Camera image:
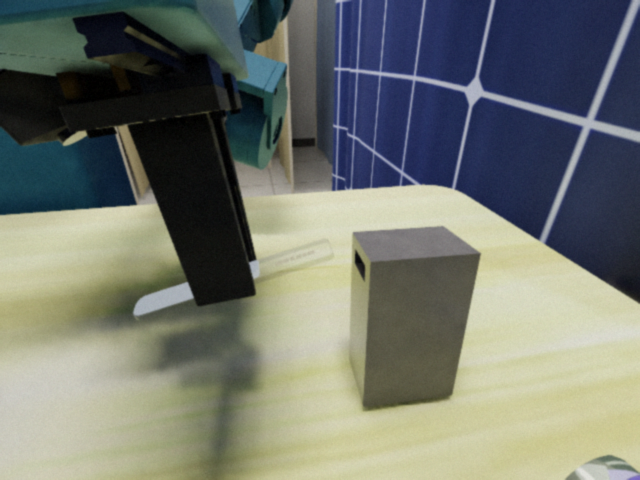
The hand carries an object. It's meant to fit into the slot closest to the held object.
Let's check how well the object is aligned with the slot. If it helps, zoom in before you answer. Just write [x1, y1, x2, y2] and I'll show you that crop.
[220, 160, 380, 320]
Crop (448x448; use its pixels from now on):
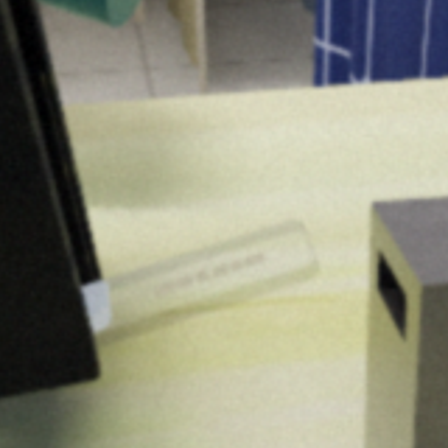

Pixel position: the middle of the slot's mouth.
[391, 293]

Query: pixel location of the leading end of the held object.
[310, 244]

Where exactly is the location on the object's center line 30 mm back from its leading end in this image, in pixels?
[128, 303]

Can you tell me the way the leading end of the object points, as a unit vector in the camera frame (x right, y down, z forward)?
[0.95, -0.31, 0.02]

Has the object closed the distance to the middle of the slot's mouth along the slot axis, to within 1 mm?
no

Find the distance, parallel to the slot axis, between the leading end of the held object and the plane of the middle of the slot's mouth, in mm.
12 mm

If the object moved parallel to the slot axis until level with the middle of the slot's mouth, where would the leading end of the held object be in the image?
[385, 239]

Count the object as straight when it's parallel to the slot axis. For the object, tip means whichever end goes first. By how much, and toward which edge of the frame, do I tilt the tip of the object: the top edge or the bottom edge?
14° toward the bottom edge

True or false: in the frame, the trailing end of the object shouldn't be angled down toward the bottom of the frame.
True

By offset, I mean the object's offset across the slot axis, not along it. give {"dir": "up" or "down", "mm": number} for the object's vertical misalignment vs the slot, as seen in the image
{"dir": "up", "mm": 8}

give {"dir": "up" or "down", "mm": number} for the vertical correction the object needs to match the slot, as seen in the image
{"dir": "down", "mm": 8}

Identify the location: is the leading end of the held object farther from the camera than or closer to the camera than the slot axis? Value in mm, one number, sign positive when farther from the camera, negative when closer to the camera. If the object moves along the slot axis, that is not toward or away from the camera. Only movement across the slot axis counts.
1

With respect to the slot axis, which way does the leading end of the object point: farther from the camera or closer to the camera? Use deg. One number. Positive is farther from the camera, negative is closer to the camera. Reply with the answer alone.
-7

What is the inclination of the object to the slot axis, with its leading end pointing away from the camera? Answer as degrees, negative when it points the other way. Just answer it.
-7

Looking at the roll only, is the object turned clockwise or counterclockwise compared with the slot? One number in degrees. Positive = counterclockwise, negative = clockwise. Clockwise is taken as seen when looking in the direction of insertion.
-13

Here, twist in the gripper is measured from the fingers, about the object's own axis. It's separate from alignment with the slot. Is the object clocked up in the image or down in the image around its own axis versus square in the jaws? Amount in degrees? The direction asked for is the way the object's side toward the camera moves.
down, 14 deg
